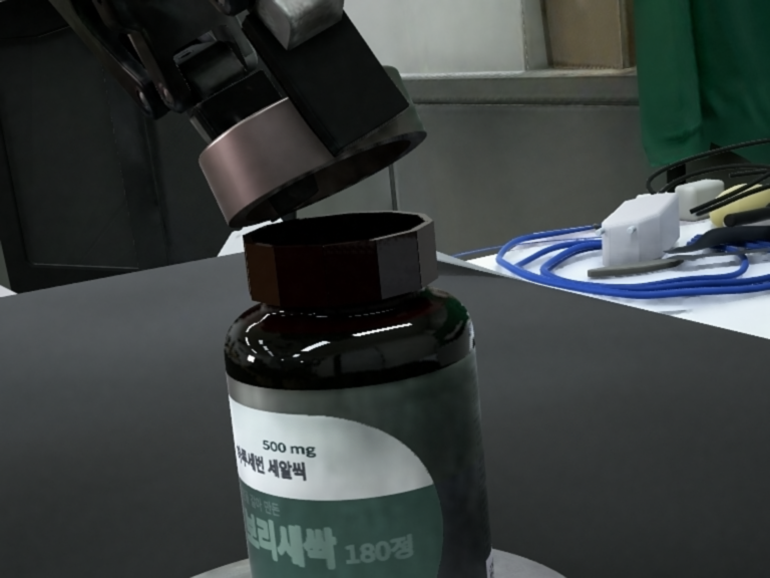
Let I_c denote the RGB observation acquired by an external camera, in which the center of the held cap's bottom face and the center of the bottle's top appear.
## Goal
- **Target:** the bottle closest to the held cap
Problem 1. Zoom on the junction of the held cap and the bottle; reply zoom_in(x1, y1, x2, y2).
zoom_in(80, 10, 480, 410)
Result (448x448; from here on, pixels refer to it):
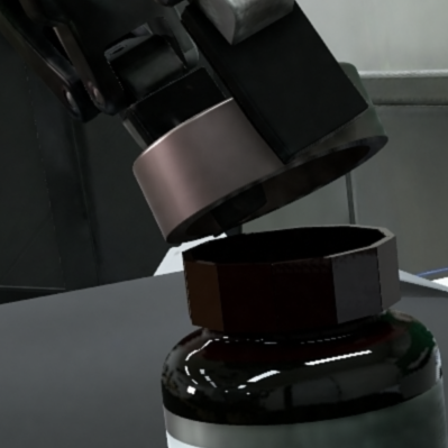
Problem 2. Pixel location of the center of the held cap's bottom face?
[278, 191]
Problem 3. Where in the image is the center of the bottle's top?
[287, 243]
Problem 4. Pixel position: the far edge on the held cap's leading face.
[289, 203]
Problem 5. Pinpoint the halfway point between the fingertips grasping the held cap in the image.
[295, 188]
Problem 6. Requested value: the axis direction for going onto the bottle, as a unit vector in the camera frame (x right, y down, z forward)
[0.09, 0.97, 0.21]
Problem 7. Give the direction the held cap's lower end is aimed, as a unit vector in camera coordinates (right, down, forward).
[0.42, 0.90, -0.06]
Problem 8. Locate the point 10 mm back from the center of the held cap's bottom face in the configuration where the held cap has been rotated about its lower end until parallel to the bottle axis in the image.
[273, 146]
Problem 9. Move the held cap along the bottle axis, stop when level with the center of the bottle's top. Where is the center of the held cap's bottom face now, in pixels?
[283, 243]
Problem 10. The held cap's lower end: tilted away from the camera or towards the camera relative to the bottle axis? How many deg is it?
16° towards
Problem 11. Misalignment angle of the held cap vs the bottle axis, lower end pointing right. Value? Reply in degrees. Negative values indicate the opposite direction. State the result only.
19
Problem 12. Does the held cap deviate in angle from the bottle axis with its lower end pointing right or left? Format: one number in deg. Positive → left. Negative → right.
-19
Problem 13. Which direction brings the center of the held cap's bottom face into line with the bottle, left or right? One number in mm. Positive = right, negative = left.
1.0
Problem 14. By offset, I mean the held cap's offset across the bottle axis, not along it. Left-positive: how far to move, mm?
-1.0 mm
